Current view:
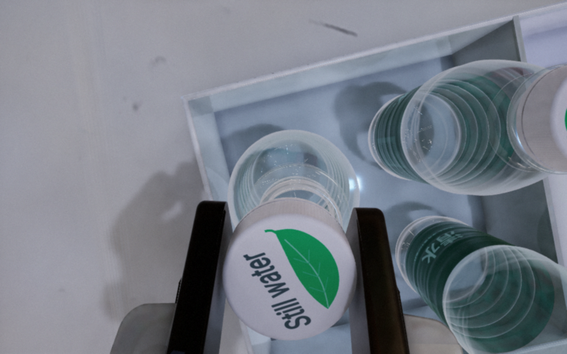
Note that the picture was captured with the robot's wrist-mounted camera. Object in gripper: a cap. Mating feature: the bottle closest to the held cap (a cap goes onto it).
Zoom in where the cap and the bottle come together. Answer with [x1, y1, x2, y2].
[160, 94, 420, 354]
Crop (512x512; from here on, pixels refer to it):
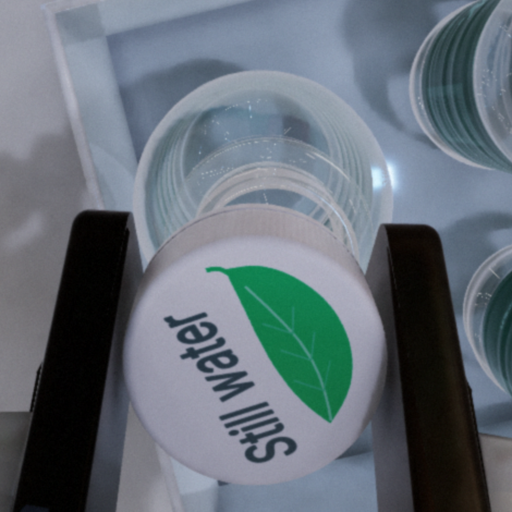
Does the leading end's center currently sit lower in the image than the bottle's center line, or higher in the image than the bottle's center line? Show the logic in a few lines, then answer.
Leading end at (253, 318), bottle at (271, 263)
Gap along the axis ≈ 4.5 mm
Pushed straight on, it lands at (253, 309)
Its miss has a component of 45.6 px toward the bottom of the picture
Scale that way ≈ 6.8 px/mm
Offset = 45.6 / 6.8 = 6.7 mm
Answer: lower
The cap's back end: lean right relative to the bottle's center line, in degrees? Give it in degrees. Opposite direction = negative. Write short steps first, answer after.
Leading end at (253, 318)
10 mm back along its center line: (254, 348)
If it were straight, that would be at (254, 341)
The difference has a component of 0.4 px right
At about 8.0 px/mm, that's 0.4 / 8.0 = 0.0 mm
Its back end leans asin(0.0 / 10) = 0° that way
Answer: 0
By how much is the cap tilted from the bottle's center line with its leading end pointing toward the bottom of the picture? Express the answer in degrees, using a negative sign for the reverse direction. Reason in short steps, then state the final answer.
Leading end at (253, 318)
10 mm back along its center line: (254, 348)
If it were straight, that would be at (254, 341)
The difference has a component of 6.3 px toward the bottom of the picture
At about 7.81 px/mm, that's 6.3 / 7.81 = 0.8 mm
Its back end leans asin(0.8 / 10) = 5° that way, so its leading end points toward the top of the picture
Answer: -5
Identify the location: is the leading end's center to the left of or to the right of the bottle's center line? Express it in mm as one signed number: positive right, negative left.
-2.7
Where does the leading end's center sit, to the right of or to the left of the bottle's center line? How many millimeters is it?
2.7 mm left
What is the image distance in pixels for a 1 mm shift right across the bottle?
6.9
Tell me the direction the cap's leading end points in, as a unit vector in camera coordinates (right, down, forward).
[0.00, -0.16, 0.99]
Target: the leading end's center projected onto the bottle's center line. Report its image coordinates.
(273, 270)
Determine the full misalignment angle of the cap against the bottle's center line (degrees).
5
